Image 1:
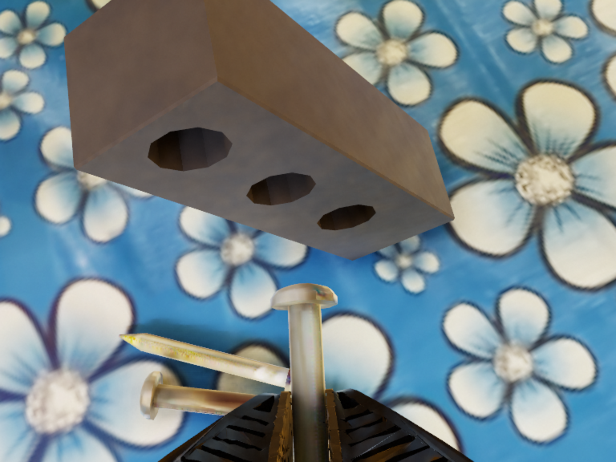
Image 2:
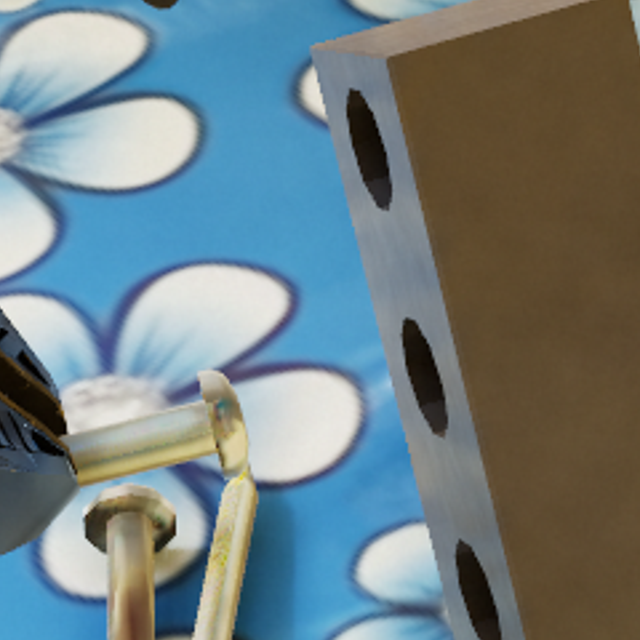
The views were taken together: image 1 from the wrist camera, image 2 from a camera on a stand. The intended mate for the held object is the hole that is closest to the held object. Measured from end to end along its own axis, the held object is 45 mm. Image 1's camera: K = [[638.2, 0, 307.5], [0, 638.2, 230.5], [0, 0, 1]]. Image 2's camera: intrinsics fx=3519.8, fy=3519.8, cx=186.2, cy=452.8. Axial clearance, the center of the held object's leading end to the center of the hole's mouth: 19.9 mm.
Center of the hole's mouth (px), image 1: (281, 189)
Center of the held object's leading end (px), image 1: (303, 286)
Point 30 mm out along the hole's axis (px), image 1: (313, 345)
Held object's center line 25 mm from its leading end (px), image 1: (310, 436)
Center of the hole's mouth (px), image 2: (424, 377)
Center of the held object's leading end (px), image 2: (243, 418)
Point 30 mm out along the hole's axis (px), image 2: (151, 458)
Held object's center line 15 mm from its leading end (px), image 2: (101, 454)
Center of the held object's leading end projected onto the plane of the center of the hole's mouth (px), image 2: (424, 364)
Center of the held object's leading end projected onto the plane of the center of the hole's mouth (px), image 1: (281, 184)
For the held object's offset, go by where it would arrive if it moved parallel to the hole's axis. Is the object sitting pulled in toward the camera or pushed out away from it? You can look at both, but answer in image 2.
Pulled in toward the camera, 2 mm.
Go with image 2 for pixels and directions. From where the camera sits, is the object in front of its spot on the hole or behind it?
in front
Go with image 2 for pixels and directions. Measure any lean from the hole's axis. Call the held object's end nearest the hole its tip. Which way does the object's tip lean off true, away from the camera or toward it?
Toward
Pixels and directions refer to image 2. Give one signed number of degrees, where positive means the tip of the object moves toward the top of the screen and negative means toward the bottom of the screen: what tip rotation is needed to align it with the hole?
2
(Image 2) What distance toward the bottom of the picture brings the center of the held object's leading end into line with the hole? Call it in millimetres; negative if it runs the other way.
1
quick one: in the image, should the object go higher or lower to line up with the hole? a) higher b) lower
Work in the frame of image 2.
b
